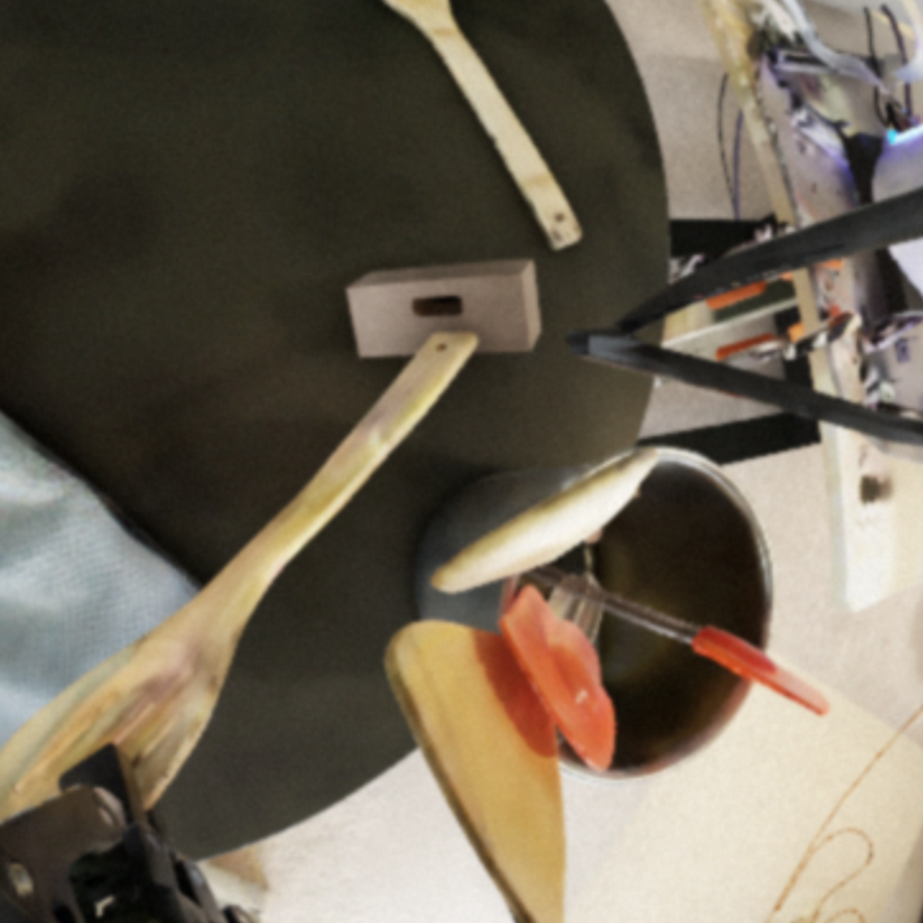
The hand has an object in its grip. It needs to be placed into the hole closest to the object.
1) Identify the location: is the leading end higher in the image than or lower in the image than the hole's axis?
lower
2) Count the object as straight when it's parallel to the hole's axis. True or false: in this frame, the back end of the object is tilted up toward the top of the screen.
False
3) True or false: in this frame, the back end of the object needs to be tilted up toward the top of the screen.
True
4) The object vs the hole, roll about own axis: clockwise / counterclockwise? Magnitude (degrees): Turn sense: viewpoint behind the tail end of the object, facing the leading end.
1 degree counterclockwise
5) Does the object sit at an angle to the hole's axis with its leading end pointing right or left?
right
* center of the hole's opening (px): (437, 306)
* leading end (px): (457, 337)
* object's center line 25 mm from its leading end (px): (436, 361)
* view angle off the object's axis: 38 degrees
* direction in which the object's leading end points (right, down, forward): [0.57, -0.58, 0.58]
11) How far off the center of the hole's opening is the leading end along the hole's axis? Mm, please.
Hard to tell from this far: probably 0 to 25 mm. A closer look would settle it.
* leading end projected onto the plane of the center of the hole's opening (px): (459, 335)
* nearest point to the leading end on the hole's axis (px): (434, 308)
